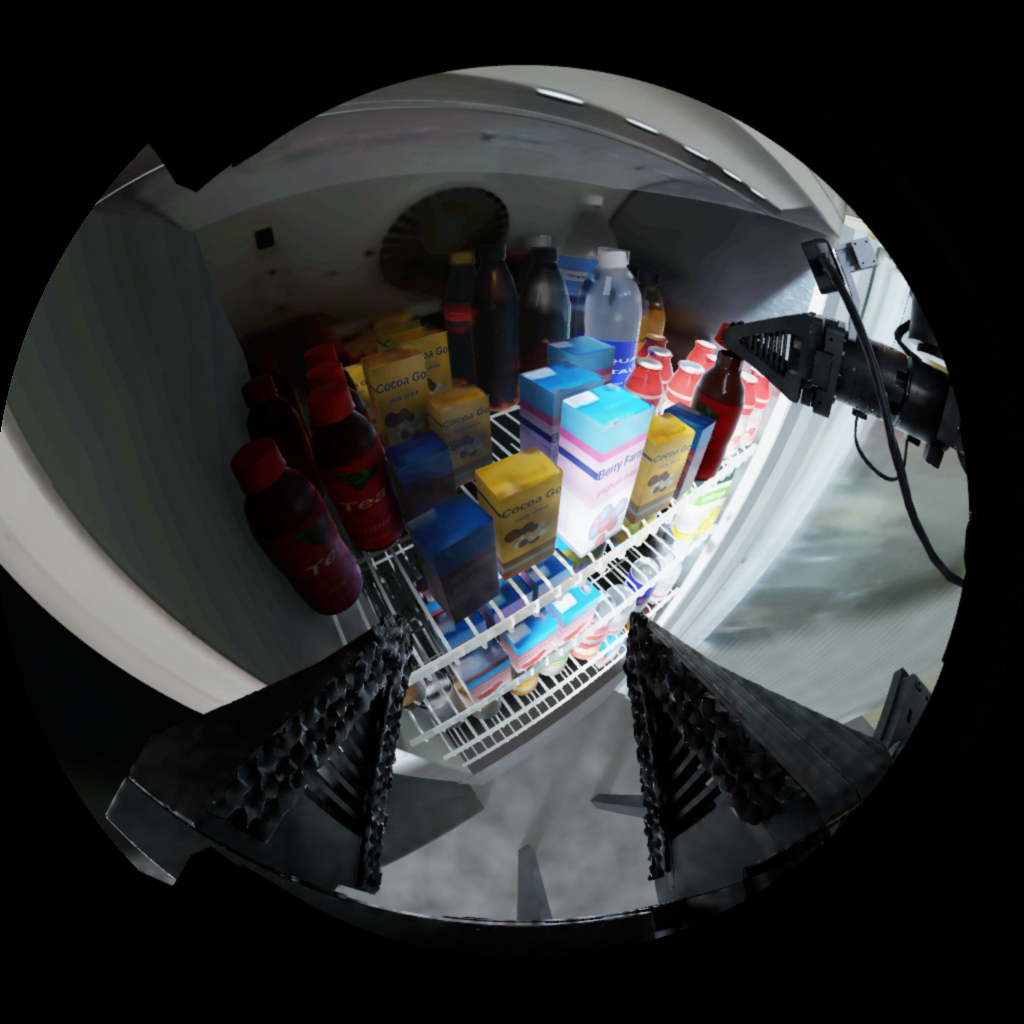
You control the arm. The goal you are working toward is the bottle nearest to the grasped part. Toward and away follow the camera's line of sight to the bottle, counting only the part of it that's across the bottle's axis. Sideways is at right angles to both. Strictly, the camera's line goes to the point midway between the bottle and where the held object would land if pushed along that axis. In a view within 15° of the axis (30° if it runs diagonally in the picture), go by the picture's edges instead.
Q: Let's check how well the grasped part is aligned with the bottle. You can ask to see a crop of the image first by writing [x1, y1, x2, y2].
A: [680, 300, 780, 400]
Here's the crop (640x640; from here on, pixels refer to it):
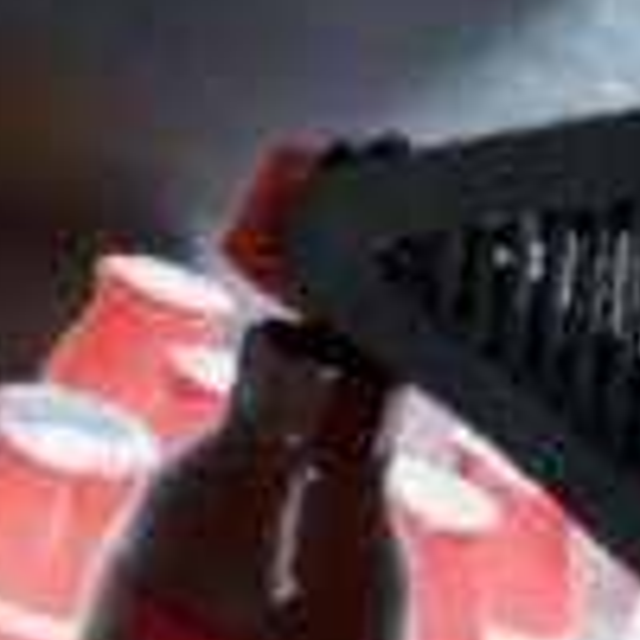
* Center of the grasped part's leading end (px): (317, 294)
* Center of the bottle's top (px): (328, 351)
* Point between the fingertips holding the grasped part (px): (311, 219)
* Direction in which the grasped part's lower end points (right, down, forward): [-0.11, 0.59, 0.80]
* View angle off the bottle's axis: 75°
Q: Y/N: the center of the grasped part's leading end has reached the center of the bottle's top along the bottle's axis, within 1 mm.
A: No
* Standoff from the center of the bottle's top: 8 mm
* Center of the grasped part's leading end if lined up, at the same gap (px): (342, 298)
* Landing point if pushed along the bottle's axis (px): (303, 347)
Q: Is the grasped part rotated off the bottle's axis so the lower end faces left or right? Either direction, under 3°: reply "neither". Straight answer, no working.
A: Left
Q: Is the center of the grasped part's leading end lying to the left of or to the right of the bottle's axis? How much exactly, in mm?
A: 4 mm left
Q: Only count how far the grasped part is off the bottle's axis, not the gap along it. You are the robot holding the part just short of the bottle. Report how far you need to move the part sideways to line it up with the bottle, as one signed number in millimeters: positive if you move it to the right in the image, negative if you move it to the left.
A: +4 mm
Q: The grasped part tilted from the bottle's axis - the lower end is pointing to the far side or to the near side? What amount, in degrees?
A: 2° to the far side
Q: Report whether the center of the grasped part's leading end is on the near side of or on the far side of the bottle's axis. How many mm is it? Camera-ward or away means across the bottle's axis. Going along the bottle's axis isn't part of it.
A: Can't tell exactly from this view: probably between 15 mm to the near side and 1 mm to the far side. I'd look again from closer, or from another side.
